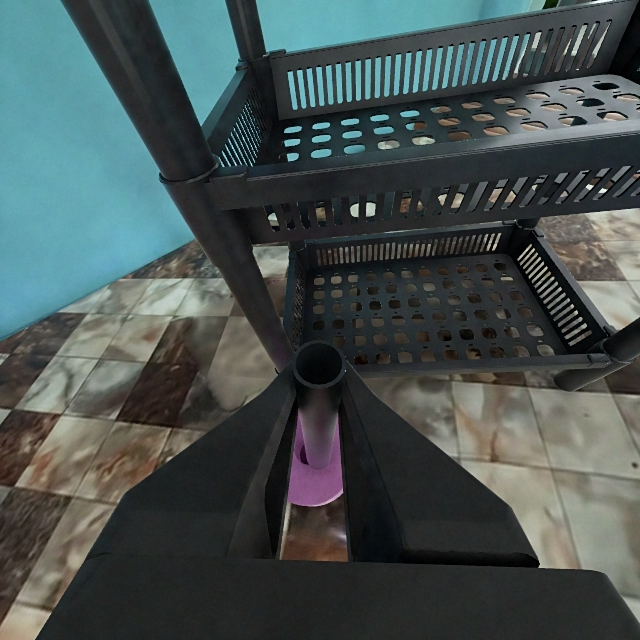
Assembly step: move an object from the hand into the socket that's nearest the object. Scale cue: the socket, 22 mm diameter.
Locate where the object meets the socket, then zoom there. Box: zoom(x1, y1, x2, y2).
zoom(280, 410, 380, 510)
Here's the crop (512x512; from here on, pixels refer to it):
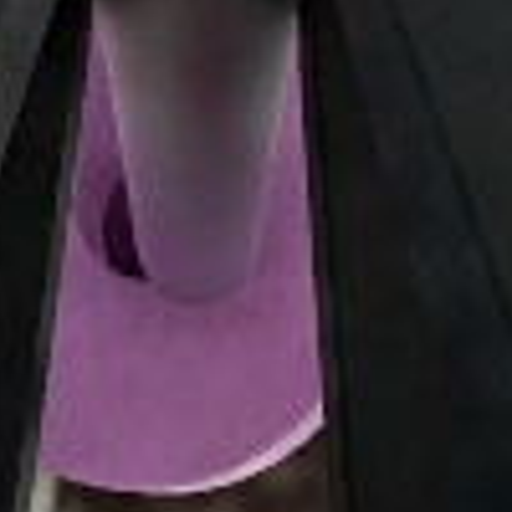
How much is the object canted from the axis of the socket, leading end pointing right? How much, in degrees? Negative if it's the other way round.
-7
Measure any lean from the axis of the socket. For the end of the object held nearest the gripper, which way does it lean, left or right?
right
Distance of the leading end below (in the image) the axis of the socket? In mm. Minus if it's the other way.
6.4
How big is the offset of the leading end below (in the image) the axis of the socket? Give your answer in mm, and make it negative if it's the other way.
6.4
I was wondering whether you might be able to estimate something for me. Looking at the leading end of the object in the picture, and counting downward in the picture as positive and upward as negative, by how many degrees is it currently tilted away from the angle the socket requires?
+3°
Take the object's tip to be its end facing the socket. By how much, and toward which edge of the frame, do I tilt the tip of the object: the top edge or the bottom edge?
3° toward the top edge
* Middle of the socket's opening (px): (145, 196)
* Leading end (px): (198, 239)
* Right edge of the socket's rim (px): (219, 195)
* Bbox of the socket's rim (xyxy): [73, 118, 219, 280]
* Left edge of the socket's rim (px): (73, 198)
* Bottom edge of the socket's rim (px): (143, 280)
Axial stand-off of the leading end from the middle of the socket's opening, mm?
Hard to tell from nearly end-on: roughly 0 to 9 mm. A side view would settle it.
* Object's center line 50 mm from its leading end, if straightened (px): (145, 170)
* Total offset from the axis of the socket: 10.6 mm
